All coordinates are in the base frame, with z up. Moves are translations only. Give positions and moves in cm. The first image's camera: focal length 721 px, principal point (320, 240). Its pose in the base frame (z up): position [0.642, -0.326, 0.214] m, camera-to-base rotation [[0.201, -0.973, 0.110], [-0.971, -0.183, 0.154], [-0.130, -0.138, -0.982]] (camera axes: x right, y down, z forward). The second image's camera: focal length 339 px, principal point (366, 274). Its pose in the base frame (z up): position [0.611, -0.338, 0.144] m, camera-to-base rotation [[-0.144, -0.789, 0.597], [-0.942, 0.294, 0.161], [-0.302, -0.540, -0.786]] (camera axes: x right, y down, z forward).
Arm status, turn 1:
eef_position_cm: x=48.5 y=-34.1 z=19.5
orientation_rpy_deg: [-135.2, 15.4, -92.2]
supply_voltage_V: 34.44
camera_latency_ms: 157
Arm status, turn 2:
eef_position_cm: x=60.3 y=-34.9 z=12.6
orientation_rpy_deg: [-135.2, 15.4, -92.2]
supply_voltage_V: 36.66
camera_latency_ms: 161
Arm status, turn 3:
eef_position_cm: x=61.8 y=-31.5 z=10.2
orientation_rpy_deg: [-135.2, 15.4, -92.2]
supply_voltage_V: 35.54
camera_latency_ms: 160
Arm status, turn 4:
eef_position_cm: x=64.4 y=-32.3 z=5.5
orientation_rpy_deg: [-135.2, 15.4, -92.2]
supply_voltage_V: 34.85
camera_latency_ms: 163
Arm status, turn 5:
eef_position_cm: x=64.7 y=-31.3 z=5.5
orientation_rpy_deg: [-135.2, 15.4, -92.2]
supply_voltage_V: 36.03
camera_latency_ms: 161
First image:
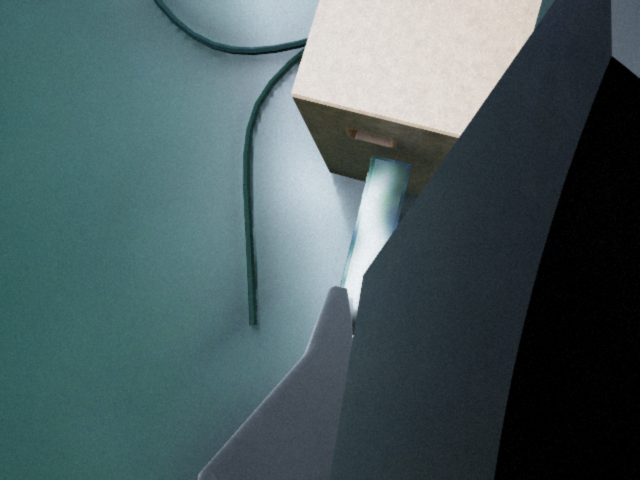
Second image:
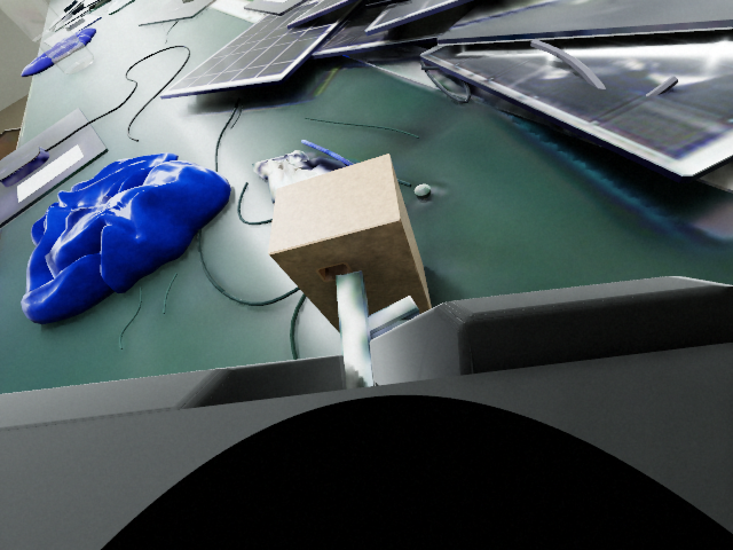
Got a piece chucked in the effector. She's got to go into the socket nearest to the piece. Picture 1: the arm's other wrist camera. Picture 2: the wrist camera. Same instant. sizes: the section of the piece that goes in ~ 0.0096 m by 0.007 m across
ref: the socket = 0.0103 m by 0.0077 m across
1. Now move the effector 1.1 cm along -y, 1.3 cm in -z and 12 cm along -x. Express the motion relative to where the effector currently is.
x=-12.0 y=-1.1 z=-1.3

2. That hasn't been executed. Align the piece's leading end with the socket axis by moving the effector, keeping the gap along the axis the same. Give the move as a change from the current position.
x=0.1 y=0.6 z=-0.1

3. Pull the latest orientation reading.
[-135.2, 15.4, -92.2]

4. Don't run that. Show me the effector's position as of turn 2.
x=60.3 y=-34.9 z=12.6
